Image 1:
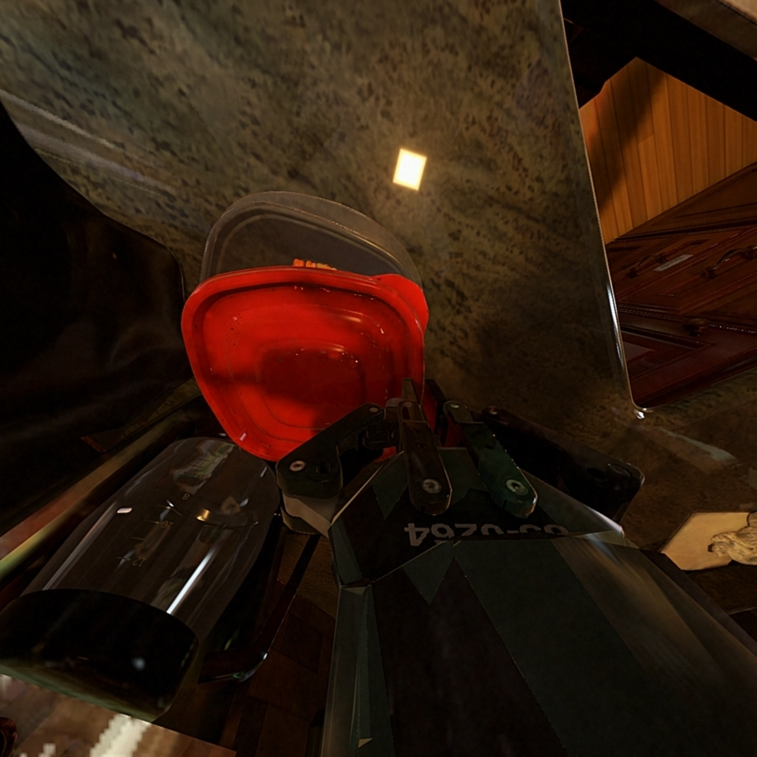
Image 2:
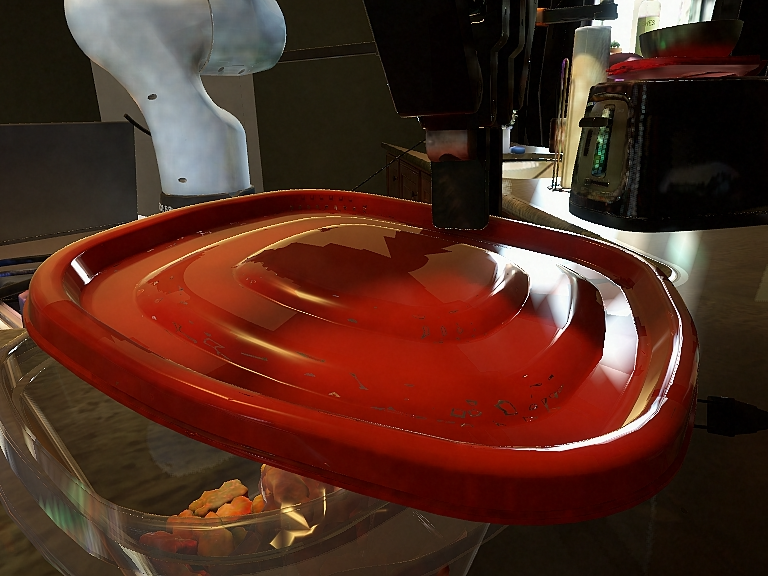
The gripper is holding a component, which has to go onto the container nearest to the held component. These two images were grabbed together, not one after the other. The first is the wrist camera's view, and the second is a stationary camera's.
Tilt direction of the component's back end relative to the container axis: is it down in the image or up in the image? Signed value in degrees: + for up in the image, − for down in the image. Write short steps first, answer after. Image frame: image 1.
Leading end at (318, 383)
10 mm back along its center line: (315, 390)
If it were straight, that would be at (315, 389)
The difference has a component of 1.8 px down in the image
At about 1.31 px/mm, that's 1.8 / 1.31 = 1.4 mm
Its back end leans asin(1.4 / 10) = 8° that way, so its leading end points up in the image
Answer: -8
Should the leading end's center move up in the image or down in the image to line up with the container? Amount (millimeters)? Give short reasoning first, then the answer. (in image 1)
Leading end at (318, 383), container at (306, 337)
Gap along the axis ≈ 15.5 mm
Pushed straight on, it lands at (322, 374)
Its miss has a component of 37.7 px down in the image
Scale that way ≈ 1.26 px/mm
Offset = 37.7 / 1.26 = 29.9 mm
Answer: Up, 29.9 mm
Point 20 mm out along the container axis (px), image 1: (298, 344)
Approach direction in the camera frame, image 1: [-0.01, -0.41, 0.91]
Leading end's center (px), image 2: (384, 281)
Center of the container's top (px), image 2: (288, 326)
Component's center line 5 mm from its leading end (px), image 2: (386, 265)
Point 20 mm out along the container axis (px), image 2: (283, 265)
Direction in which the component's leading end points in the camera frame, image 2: [-0.09, 0.92, 0.38]
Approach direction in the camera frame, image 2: [0.03, 0.95, 0.31]
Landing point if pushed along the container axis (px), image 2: (386, 329)
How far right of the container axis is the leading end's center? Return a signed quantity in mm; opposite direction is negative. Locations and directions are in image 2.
30.3
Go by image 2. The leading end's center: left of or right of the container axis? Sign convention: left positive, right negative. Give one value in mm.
-30.3
